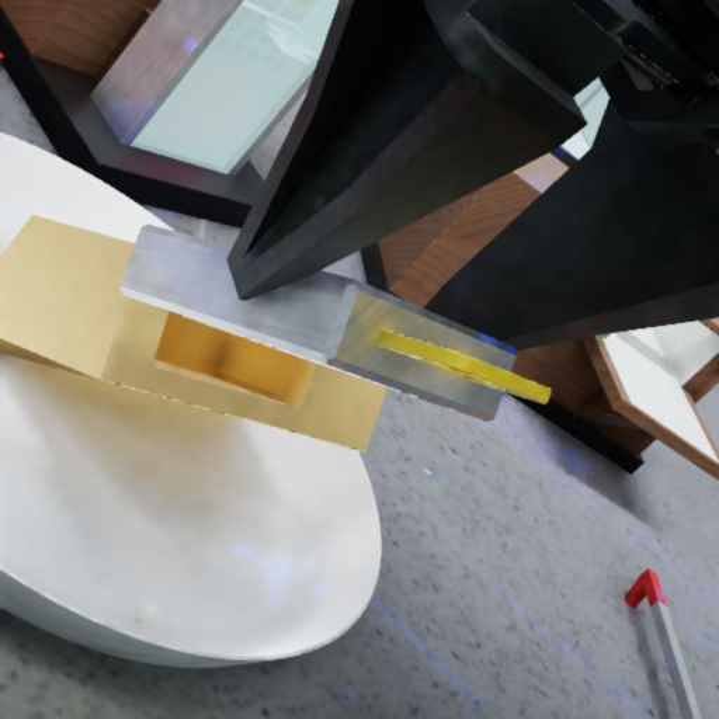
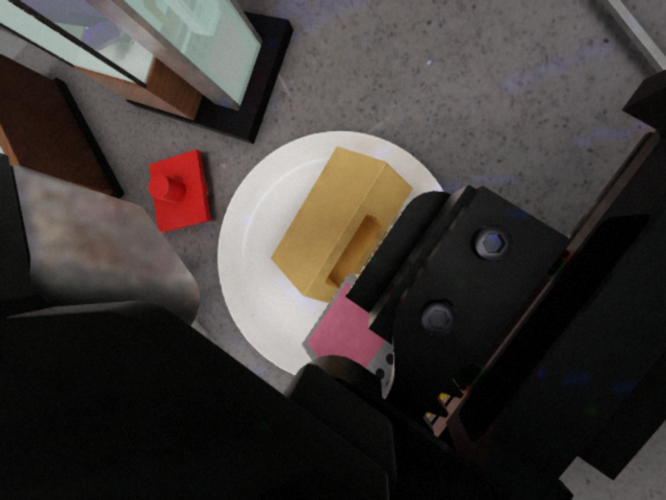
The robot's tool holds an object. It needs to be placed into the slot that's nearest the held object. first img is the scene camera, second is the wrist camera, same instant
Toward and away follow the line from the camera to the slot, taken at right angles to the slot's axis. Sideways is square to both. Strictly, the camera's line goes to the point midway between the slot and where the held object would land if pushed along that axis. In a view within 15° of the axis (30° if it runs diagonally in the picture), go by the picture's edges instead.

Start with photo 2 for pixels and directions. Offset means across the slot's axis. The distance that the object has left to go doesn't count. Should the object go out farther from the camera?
Yes
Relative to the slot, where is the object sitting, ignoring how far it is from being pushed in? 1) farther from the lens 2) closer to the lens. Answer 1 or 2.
2
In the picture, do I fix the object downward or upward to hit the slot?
Fix it upward in the picture.
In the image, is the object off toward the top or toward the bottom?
Bottom
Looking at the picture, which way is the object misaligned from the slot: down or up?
Down
